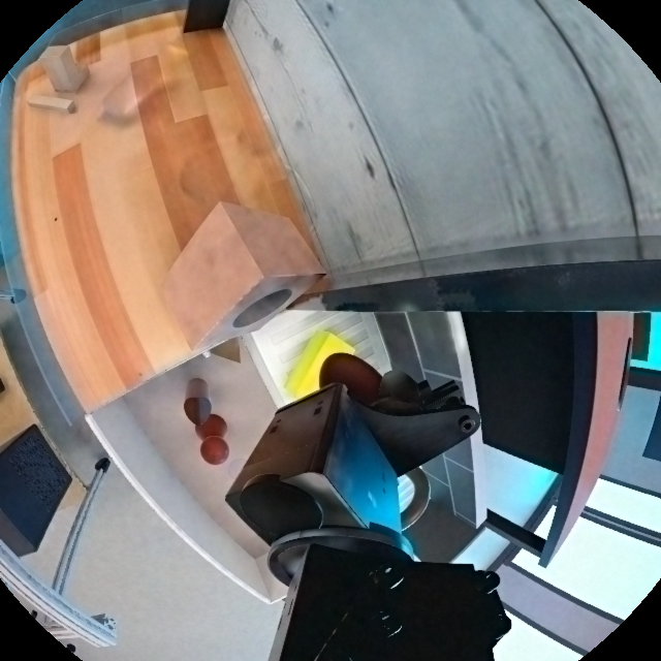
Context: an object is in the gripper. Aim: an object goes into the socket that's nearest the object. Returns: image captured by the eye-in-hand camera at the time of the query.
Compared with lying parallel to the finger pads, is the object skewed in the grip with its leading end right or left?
Left
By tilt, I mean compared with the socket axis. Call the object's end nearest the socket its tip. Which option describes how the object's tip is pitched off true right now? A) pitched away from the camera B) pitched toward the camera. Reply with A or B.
A
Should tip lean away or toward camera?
toward
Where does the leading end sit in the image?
(329, 355)
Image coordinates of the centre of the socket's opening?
(262, 309)
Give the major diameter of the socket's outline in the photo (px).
69 px
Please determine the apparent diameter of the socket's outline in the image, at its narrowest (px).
18 px
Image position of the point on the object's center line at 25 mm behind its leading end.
(353, 392)
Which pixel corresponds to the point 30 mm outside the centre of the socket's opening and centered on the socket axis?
(289, 352)
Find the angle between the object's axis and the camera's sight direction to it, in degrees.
87 degrees
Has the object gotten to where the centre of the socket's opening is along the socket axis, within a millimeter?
No
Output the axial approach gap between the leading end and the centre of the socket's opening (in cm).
4.4 cm
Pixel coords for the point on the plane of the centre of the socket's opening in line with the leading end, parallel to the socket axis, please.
(289, 292)
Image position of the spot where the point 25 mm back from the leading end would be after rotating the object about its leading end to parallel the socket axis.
(353, 392)
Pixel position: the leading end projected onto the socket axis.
(301, 372)
